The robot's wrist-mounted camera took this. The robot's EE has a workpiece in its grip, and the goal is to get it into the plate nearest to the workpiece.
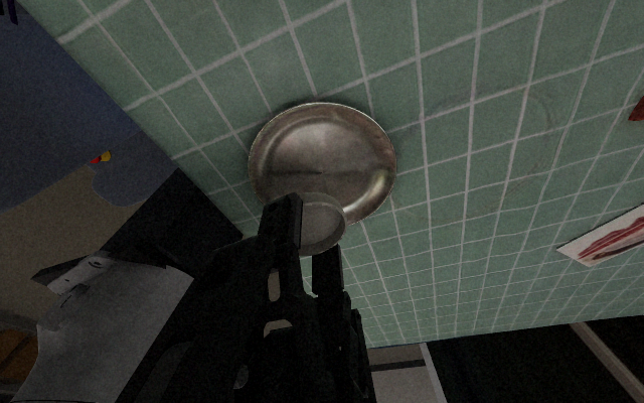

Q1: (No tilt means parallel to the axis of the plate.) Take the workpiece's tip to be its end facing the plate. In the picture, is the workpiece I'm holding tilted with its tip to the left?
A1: Yes

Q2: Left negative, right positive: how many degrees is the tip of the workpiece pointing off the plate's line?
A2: -13°

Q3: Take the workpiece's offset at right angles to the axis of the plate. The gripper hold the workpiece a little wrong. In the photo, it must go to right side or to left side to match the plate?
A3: Right side

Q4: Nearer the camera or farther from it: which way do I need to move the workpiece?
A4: Farther from it.

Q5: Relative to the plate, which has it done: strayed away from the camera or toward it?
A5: toward
